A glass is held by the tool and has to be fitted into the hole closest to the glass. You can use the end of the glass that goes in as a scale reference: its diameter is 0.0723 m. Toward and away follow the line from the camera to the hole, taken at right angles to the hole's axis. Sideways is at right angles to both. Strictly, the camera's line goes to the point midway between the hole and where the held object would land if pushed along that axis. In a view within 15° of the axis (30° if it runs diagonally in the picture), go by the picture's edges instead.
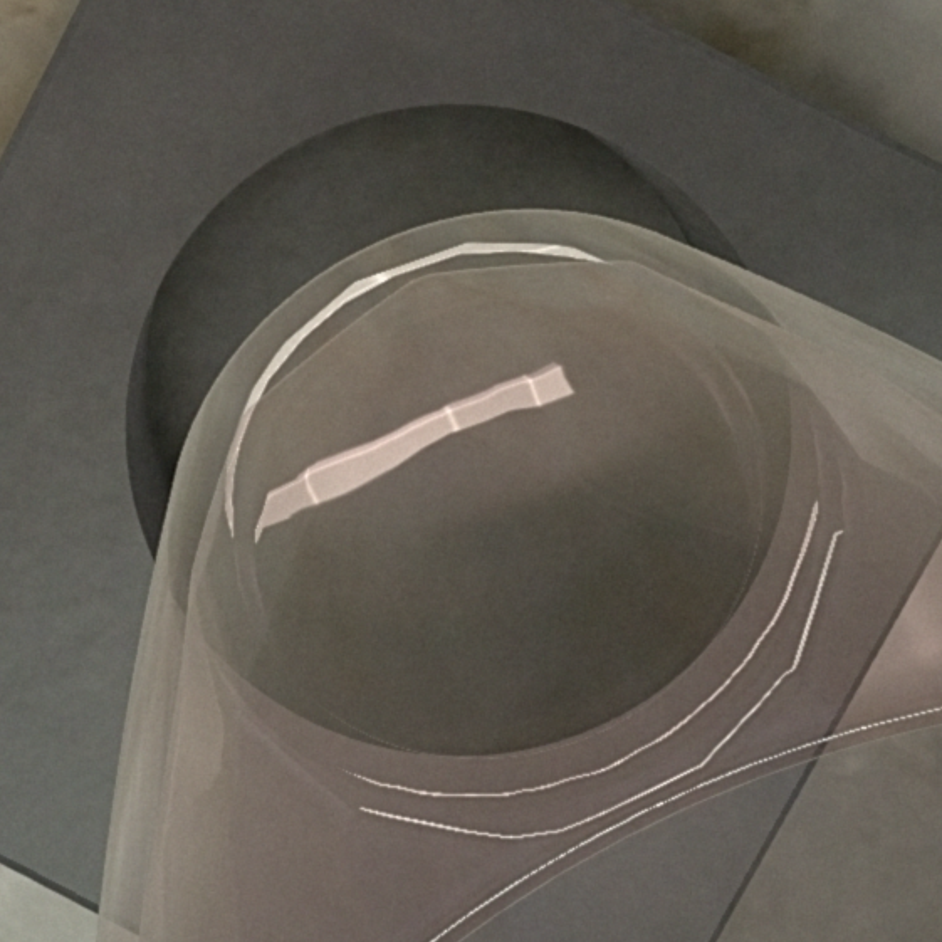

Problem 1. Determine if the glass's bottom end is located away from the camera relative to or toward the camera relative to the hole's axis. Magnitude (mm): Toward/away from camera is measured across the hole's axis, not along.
0.6 mm toward

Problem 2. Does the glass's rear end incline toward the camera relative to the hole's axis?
No

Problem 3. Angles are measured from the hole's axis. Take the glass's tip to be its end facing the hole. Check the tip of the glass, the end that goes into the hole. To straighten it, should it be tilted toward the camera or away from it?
Away from it

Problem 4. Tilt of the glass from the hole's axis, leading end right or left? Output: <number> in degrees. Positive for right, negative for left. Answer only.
-3

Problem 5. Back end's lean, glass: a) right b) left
a

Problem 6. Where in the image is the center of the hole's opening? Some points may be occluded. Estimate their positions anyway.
[454, 433]

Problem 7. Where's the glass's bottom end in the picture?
[500, 522]

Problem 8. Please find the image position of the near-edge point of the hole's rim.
[330, 128]

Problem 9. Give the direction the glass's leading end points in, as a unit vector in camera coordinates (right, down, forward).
[-0.07, -0.25, 0.97]

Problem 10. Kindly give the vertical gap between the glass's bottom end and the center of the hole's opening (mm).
36.1

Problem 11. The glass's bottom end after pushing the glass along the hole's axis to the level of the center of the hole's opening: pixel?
[460, 426]

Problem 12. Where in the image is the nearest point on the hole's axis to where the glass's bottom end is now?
[493, 531]

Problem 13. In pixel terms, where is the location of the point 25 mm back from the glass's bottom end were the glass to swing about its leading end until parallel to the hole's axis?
[539, 617]
